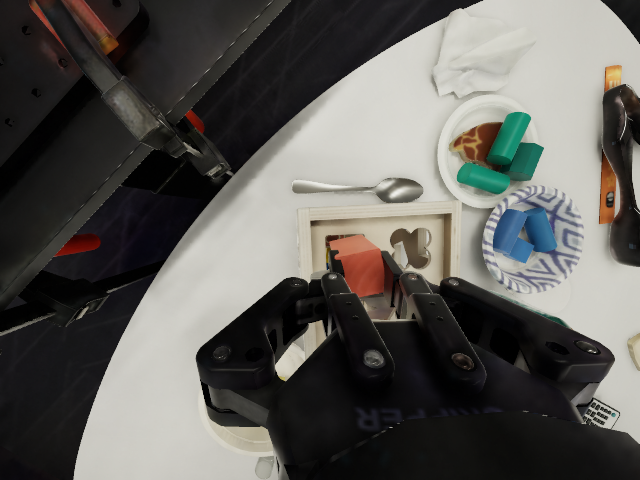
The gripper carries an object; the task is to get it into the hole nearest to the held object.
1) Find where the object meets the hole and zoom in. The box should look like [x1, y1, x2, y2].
[320, 210, 420, 310]
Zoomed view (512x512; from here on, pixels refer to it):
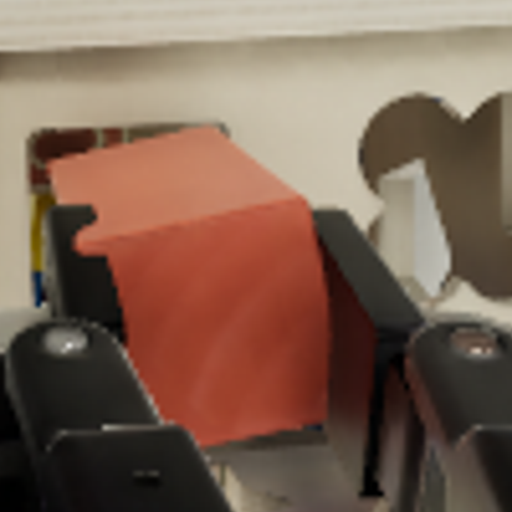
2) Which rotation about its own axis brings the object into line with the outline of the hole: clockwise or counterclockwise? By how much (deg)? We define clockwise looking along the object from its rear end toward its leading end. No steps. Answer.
11 deg clockwise
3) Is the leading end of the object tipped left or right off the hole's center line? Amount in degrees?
5 deg right
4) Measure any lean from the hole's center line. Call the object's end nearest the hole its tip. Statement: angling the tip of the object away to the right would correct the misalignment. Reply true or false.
false
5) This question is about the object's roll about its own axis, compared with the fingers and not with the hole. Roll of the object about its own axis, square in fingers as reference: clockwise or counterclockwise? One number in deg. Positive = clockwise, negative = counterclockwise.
-13
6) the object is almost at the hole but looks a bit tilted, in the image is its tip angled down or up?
its tip is angled up.
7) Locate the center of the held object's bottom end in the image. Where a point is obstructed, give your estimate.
x=148, y=223
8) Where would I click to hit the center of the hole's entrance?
x=130, y=227
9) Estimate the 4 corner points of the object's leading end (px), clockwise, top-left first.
x=46, y=160, x=213, y=121, x=247, y=285, x=83, y=322
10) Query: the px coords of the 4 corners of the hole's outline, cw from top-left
x=25, y=131, x=227, y=120, x=232, y=319, x=34, y=334
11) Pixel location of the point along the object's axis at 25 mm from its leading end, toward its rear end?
x=170, y=260
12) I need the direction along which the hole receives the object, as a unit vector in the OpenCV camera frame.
[-0.11, -0.12, 0.99]
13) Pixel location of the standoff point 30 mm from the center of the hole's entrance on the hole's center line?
x=174, y=263
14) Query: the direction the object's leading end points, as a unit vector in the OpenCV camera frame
[-0.01, -0.16, 0.99]
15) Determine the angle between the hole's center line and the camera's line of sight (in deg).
16
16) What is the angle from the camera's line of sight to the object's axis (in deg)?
15
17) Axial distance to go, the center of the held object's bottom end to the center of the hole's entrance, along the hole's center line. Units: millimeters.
Can't tell exactly from this far: about 0 to 18 mm. A closer look would help.
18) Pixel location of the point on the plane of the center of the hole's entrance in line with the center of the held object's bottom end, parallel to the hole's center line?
x=145, y=221
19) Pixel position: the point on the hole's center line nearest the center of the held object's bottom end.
x=133, y=229
